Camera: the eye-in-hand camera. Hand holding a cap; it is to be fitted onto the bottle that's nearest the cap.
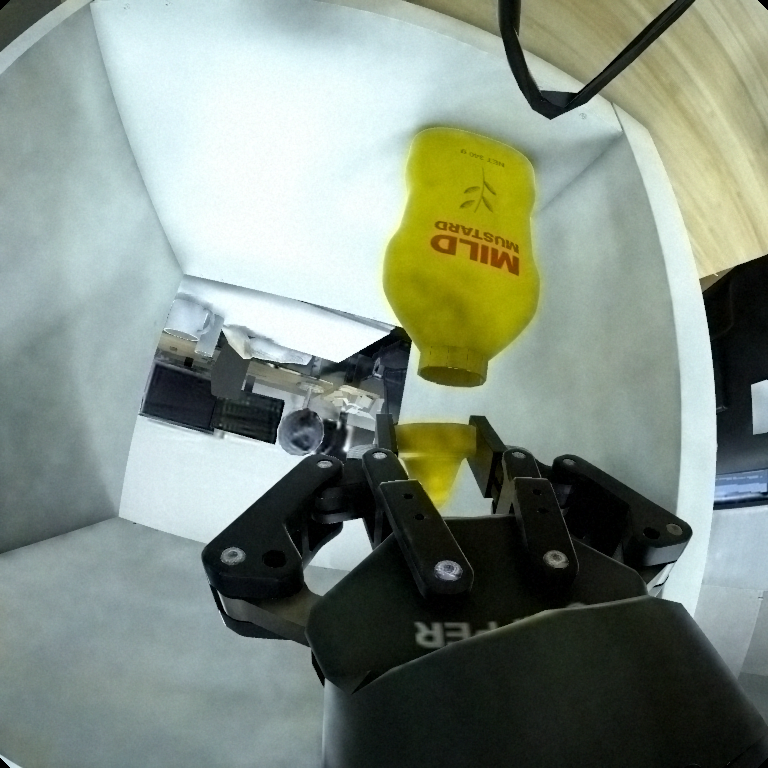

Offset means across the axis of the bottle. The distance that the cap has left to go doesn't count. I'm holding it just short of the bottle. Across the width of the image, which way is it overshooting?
To the left.
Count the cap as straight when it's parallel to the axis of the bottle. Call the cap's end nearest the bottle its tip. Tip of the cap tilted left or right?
Left
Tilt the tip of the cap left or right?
Right
